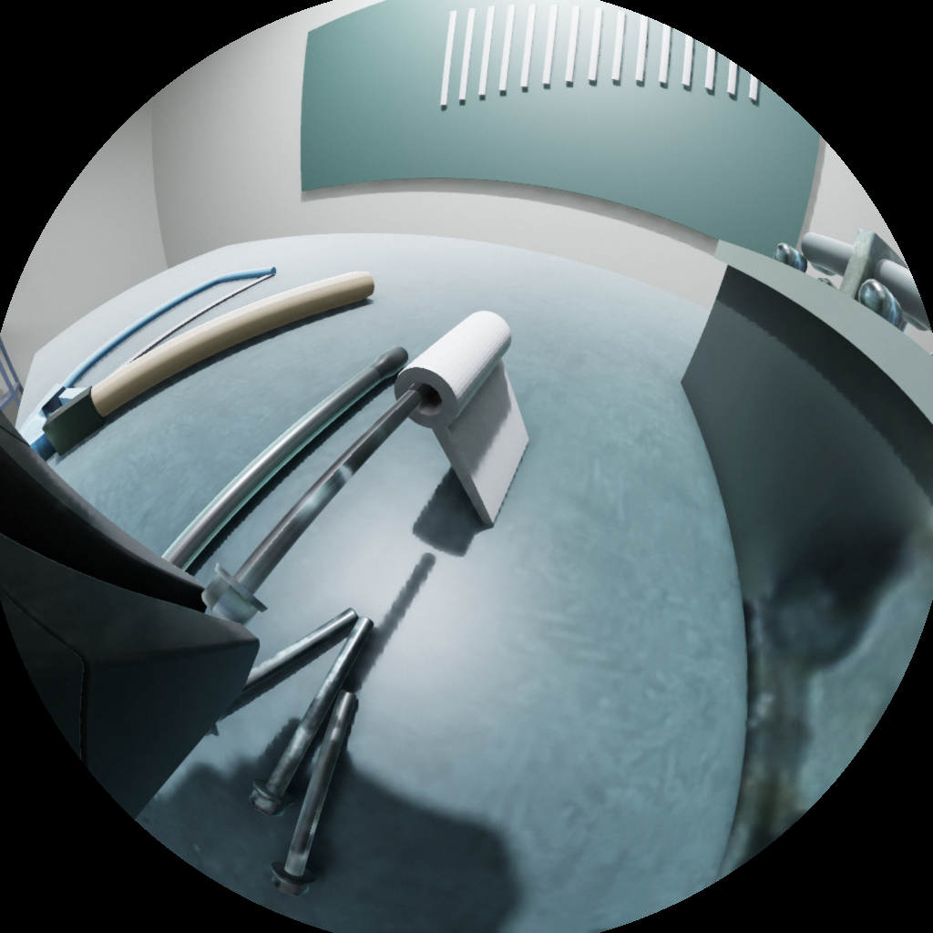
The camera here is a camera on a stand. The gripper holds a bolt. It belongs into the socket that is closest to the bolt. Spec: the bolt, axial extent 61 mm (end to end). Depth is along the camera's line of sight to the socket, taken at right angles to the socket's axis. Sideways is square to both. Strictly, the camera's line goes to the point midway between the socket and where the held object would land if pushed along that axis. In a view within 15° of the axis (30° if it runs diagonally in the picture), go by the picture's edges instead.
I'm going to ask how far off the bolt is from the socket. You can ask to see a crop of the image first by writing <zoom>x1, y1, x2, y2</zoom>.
<zoom>310, 340, 470, 500</zoom>
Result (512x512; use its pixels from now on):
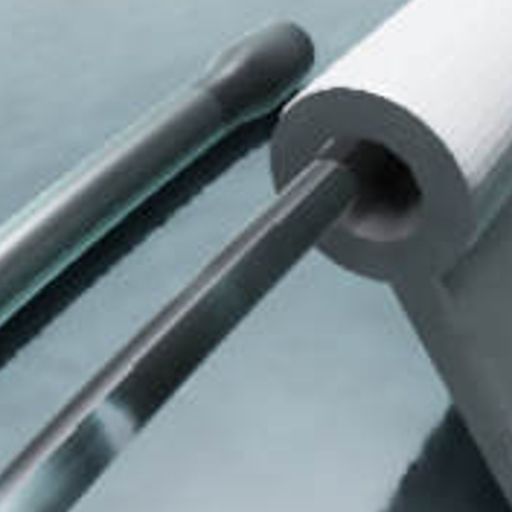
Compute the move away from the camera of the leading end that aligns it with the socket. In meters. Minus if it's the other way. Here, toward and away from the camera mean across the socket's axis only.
0.0024
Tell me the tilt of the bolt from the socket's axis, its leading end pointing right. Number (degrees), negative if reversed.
1
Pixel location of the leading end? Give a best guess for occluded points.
(336, 181)
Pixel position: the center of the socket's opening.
(366, 190)
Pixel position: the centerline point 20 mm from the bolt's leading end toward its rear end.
(171, 346)
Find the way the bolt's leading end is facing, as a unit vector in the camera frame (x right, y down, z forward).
[0.41, -0.64, 0.65]
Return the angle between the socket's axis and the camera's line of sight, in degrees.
44
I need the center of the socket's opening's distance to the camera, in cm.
8.4 cm
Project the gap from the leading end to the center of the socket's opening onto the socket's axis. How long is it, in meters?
0.0040 m
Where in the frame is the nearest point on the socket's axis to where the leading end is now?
(341, 217)
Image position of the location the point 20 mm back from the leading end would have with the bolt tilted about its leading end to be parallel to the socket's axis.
(179, 348)
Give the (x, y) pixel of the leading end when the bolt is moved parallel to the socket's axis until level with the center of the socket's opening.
(362, 154)
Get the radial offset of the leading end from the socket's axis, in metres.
0.0032
